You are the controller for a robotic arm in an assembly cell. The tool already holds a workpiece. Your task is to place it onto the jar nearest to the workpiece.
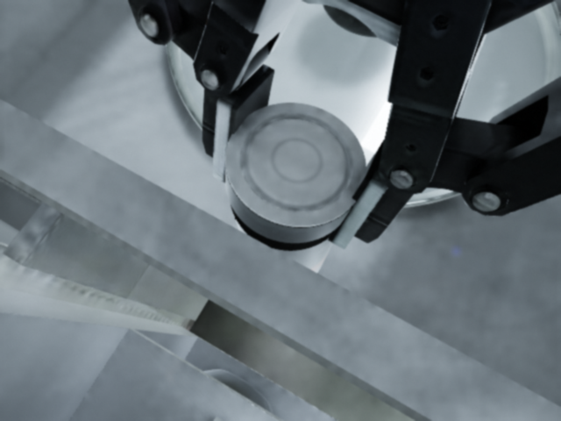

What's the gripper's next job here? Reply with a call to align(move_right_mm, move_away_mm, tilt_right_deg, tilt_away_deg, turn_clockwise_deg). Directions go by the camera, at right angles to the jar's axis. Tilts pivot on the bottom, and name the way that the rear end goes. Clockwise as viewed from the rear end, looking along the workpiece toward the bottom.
align(-0.1, 0.2, -6, -7, 0)
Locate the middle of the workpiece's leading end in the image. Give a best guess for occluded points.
(291, 181)
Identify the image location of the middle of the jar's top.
(290, 190)
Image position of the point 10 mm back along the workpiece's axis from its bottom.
(295, 165)
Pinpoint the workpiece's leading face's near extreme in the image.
(287, 242)
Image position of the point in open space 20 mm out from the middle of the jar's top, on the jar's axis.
(291, 165)
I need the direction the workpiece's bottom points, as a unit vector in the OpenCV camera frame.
[-0.11, 0.41, 0.90]
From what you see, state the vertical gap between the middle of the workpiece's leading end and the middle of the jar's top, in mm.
9
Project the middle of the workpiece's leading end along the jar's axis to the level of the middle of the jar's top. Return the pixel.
(290, 191)
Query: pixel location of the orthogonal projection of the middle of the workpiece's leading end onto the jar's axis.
(290, 180)
